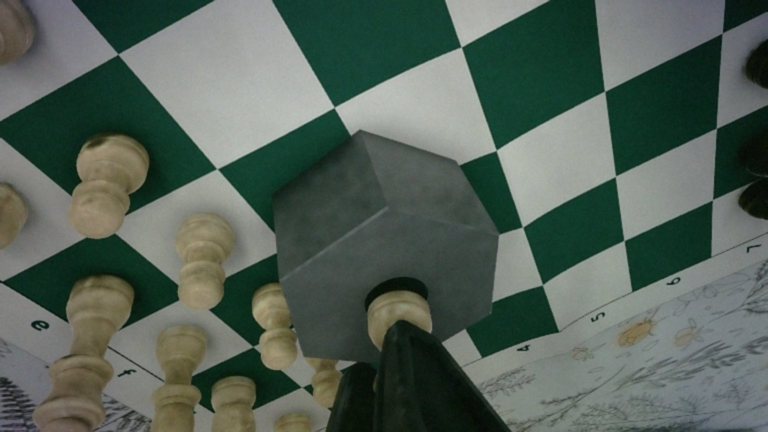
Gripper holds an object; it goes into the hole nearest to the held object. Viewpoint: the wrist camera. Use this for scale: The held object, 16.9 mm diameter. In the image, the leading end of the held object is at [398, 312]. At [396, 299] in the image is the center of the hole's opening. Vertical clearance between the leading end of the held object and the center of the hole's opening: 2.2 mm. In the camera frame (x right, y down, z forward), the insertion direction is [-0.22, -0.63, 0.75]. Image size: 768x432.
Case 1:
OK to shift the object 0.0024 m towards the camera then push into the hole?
No. Tilt the object's tail end 8 deg right and 7 deg away from the camera, pivoting on its leading end. Then make that move, and slide it straight in.
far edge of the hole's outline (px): [402, 319]
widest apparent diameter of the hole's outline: 65 px
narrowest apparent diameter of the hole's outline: 41 px
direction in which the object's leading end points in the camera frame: [-0.05, -0.57, 0.82]
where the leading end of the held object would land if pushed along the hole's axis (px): [396, 305]
